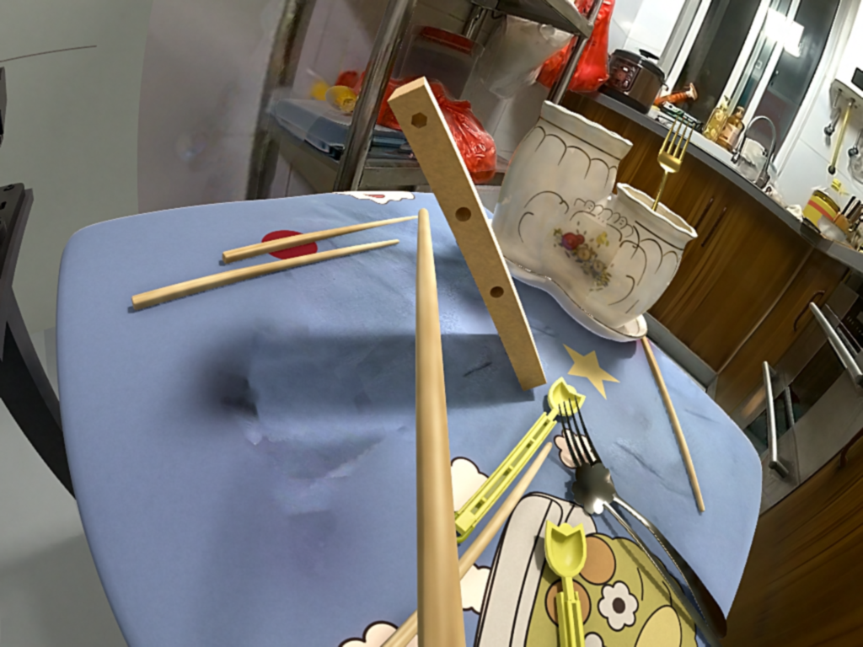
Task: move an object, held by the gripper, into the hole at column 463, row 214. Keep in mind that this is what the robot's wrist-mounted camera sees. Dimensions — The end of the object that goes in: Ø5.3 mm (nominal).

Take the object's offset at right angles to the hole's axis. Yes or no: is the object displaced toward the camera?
Yes
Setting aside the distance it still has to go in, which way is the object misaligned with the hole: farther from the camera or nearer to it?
Nearer
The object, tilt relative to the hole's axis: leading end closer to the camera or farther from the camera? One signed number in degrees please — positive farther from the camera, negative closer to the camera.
-1
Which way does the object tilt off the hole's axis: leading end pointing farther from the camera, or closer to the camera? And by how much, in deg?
1° closer
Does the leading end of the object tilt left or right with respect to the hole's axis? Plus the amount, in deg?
1° left
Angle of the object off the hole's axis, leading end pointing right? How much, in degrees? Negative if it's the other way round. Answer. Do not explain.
-1
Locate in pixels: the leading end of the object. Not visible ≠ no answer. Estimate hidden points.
(423, 211)
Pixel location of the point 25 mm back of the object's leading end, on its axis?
(424, 240)
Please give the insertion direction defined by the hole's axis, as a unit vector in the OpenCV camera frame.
[-0.02, -0.63, 0.77]
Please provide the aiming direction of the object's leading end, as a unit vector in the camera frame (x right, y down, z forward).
[-0.03, -0.64, 0.77]
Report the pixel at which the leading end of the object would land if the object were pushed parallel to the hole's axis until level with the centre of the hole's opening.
(423, 197)
